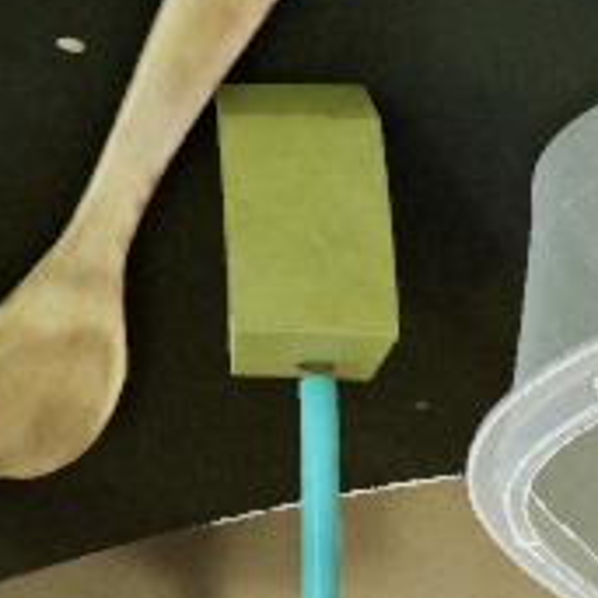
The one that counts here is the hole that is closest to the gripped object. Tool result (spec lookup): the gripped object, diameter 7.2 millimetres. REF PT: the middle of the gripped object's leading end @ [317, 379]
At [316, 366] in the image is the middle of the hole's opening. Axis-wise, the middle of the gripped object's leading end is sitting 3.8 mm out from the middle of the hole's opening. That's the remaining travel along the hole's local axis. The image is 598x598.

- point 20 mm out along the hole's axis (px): [319, 456]
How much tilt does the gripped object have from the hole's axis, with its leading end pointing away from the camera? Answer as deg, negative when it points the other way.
9.0
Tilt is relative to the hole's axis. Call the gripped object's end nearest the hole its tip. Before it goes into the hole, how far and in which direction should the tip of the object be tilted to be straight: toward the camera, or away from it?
9.0° toward the camera
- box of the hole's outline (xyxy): [297, 360, 335, 371]
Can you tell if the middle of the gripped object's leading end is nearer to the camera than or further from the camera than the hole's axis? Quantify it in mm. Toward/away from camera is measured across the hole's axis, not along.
Can't tell exactly from this view: probably between 5.0 mm nearer and 6.0 mm further. A closer look or another angle would help.
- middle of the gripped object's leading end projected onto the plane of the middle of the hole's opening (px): [317, 362]
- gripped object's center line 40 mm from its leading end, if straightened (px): [321, 567]
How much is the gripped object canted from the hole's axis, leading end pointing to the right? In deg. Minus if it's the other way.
0.0
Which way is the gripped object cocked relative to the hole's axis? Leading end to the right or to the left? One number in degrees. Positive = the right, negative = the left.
0.0
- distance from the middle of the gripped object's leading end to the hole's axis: 2.5 mm
